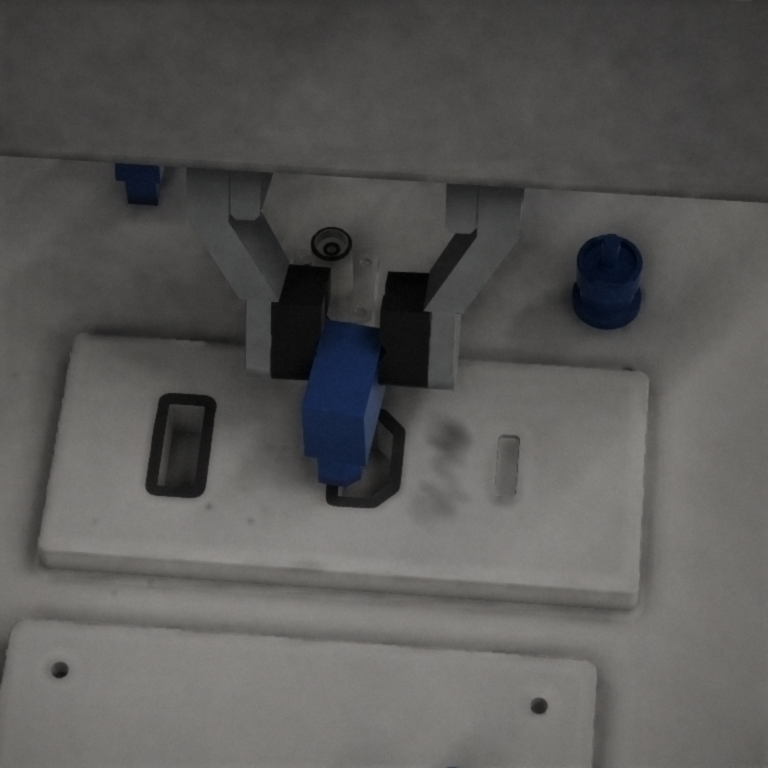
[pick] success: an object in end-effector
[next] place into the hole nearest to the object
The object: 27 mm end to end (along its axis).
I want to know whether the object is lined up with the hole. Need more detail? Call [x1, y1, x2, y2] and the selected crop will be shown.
[250, 320, 480, 550]
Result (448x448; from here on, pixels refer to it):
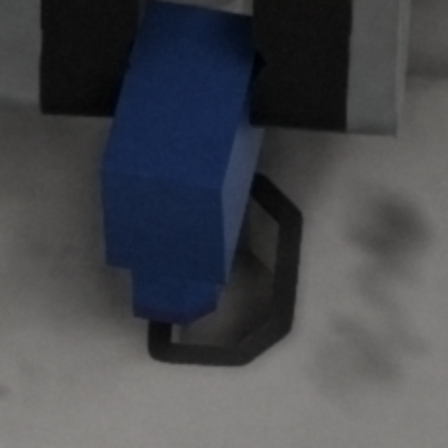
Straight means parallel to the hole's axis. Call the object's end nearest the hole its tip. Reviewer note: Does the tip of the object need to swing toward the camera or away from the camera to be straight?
The tip needs to swing 4° away from the camera.
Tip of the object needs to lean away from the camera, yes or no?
Yes
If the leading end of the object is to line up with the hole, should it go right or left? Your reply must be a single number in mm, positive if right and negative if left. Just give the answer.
3.5
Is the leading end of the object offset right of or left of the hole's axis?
left
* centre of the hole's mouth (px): (226, 266)
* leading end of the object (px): (190, 252)
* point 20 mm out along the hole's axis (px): (223, 161)
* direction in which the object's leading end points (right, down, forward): [0.01, 0.59, 0.81]
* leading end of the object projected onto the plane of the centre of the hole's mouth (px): (191, 270)
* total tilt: 4°
